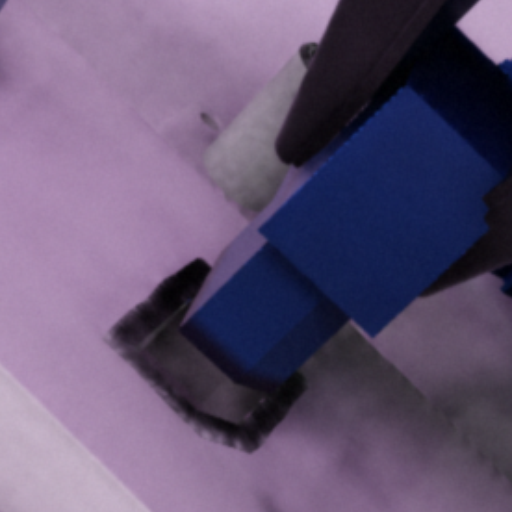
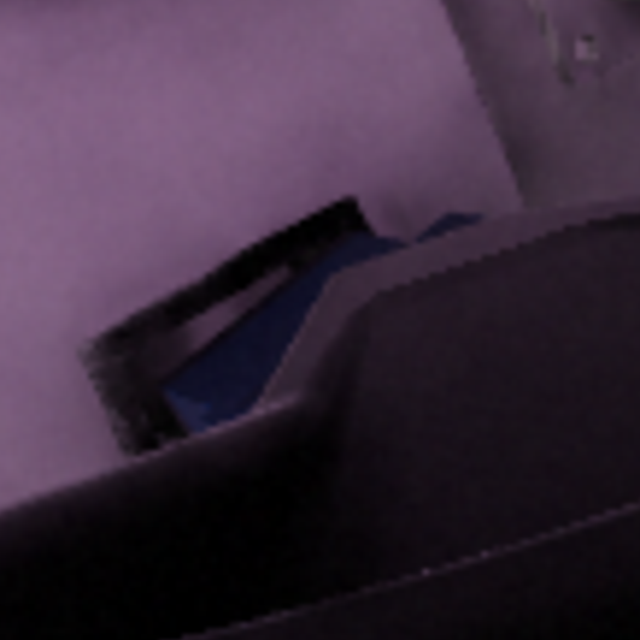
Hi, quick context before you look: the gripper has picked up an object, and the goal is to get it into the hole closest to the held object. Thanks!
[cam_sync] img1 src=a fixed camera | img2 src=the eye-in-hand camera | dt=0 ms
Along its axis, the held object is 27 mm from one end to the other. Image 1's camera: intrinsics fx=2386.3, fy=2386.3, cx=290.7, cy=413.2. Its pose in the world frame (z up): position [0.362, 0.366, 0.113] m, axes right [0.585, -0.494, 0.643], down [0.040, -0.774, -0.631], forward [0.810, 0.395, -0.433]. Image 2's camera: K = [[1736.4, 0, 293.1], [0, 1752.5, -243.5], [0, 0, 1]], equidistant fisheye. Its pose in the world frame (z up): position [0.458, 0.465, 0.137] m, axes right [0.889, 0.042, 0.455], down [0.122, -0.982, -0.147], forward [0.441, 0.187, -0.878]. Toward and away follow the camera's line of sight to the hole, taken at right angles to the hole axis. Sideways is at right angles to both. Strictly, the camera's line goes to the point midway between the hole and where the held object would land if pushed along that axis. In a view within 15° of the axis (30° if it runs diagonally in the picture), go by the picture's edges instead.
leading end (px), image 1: (241, 328)
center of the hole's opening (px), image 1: (218, 356)
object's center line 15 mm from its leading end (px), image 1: (371, 202)
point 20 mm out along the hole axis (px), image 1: (385, 186)
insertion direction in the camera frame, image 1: [-0.64, 0.63, 0.43]
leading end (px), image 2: (285, 357)
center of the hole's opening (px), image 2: (261, 357)
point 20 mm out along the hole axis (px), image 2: (412, 409)
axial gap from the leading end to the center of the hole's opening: 0.30 cm
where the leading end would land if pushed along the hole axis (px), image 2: (265, 350)
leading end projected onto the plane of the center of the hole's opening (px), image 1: (217, 352)
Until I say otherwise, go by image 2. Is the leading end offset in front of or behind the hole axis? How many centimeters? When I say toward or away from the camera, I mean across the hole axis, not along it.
0.01 cm behind
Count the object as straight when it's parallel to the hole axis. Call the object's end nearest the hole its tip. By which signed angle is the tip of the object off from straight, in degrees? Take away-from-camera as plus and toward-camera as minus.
-2°
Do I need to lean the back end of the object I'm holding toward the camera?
Yes.
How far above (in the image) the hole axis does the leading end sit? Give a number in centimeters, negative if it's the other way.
0.05
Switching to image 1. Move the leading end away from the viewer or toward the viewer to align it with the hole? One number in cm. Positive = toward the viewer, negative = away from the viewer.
0.05
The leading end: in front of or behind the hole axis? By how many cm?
0.05 cm behind
